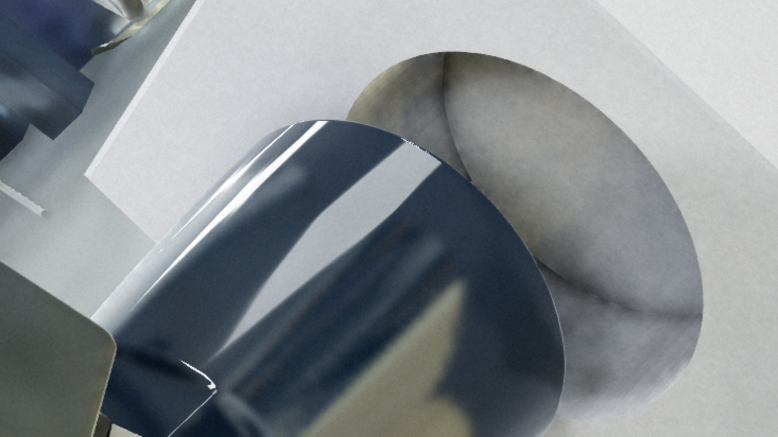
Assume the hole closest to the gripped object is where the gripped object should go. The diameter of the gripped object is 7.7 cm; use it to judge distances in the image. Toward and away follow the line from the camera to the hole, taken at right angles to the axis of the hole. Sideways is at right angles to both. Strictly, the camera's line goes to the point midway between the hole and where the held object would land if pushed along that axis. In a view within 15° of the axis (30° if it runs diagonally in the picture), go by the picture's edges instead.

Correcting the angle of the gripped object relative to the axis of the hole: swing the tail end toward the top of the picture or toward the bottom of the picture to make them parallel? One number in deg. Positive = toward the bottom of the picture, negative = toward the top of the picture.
0.5

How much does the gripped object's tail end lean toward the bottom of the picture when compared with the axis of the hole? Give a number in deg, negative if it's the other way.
-0.5

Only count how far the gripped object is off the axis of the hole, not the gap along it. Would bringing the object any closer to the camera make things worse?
No
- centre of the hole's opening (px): [514, 240]
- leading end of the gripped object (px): [391, 296]
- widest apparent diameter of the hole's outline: 428 px
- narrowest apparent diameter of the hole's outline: 292 px

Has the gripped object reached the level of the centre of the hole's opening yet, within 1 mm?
no
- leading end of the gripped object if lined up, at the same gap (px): [480, 273]
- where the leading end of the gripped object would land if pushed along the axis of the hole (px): [425, 264]
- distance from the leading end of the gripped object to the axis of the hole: 24 mm
